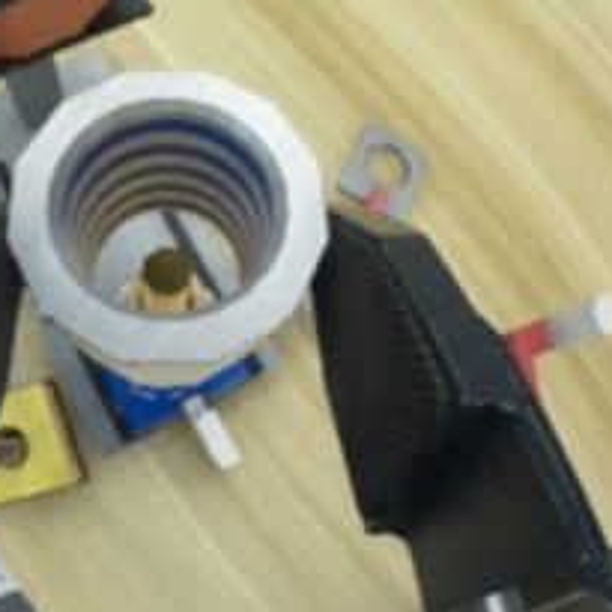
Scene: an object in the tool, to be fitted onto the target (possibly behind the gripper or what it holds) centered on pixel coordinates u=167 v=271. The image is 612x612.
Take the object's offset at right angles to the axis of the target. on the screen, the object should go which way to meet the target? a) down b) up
b
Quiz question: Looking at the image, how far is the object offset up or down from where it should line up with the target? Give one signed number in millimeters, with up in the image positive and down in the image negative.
-2.7 mm
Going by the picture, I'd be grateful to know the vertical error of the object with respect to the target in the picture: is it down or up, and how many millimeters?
Down, 2.7 mm
